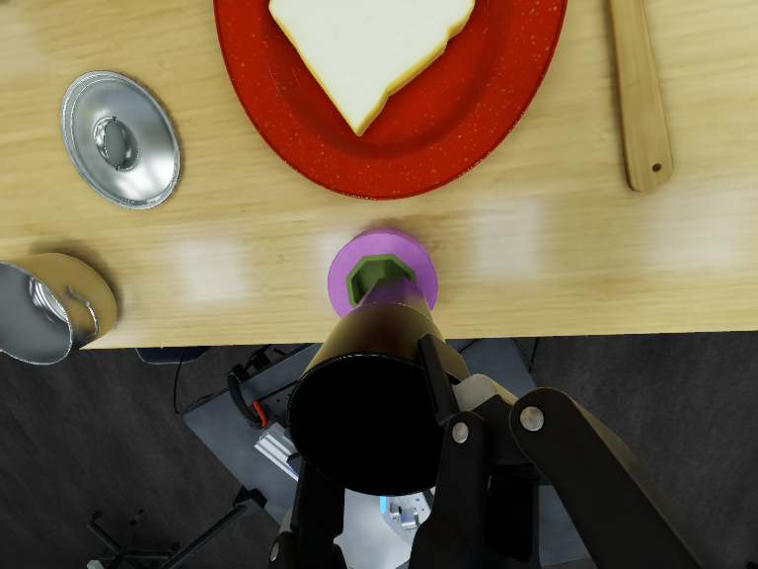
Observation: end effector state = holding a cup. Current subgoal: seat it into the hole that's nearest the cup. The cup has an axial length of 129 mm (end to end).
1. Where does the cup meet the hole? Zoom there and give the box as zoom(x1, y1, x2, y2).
zoom(310, 180, 580, 450)
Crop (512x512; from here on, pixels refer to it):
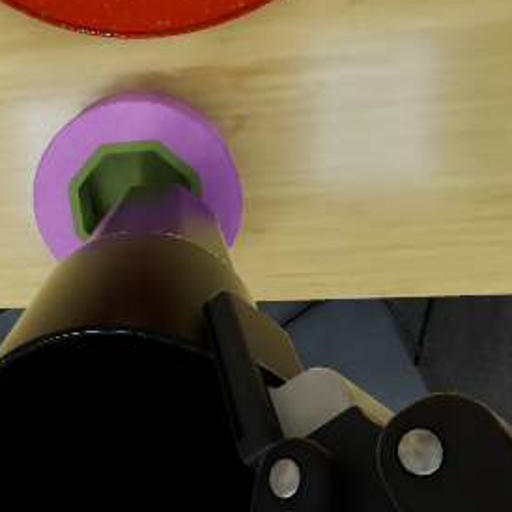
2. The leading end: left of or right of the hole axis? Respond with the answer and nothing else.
Right
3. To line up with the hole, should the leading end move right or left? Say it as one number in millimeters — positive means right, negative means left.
-14
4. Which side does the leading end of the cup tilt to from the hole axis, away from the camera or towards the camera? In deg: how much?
0.5 degrees towards
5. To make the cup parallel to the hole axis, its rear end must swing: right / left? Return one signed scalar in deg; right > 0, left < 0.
0.6
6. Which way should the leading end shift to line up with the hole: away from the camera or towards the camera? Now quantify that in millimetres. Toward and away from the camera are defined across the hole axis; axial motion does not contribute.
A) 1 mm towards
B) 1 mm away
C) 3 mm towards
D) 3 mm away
C
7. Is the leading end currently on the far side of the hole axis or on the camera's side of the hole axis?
Far side
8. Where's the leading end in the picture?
[160, 237]
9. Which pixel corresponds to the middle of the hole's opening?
[135, 206]
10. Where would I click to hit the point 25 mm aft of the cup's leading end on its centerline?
[156, 262]
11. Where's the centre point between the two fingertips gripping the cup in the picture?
[125, 383]
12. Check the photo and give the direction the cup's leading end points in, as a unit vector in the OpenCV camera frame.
[0.11, -0.33, 0.94]
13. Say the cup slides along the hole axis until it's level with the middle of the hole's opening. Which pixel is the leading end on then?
[162, 217]
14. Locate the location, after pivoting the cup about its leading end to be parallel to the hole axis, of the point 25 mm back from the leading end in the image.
[157, 261]
